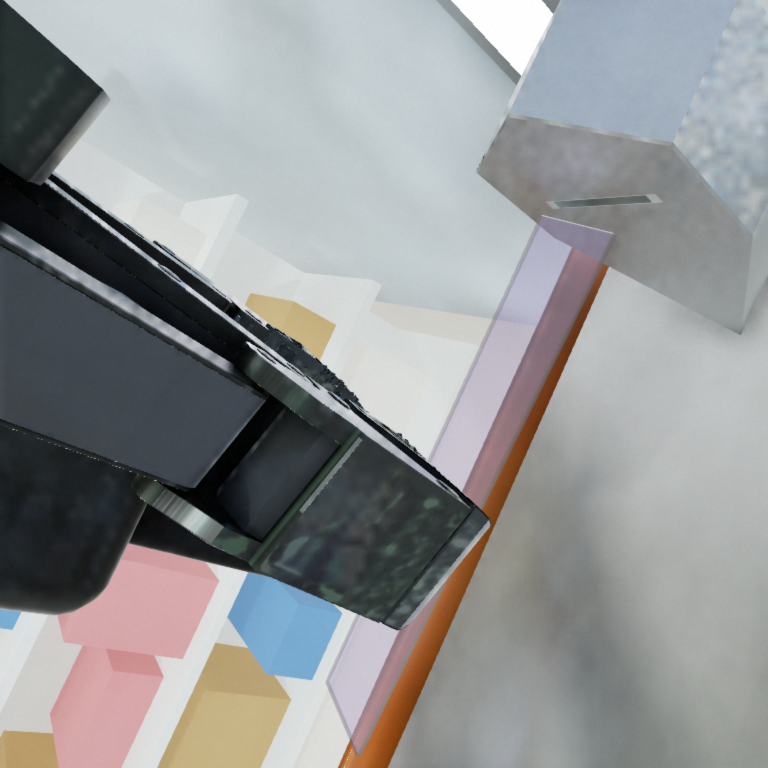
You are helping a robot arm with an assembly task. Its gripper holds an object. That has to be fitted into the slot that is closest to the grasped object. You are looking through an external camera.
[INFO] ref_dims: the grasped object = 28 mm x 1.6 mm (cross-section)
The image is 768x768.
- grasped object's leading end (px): (576, 224)
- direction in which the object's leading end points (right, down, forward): [0.39, -0.90, -0.22]
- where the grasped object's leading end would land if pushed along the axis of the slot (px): (588, 198)
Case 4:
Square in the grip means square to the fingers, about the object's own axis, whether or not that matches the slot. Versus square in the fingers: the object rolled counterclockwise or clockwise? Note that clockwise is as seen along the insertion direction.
counterclockwise
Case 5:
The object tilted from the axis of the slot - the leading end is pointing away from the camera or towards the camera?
towards
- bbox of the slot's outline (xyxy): [553, 195, 652, 207]
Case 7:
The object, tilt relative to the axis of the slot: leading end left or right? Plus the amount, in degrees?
right, 1°
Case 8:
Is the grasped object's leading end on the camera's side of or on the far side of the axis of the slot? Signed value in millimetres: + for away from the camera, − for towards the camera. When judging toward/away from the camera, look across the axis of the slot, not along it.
0.1
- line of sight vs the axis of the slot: 65°
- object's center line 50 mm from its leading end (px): (492, 399)
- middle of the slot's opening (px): (599, 202)
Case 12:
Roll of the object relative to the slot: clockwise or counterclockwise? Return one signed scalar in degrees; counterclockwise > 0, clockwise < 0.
1
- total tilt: 16°
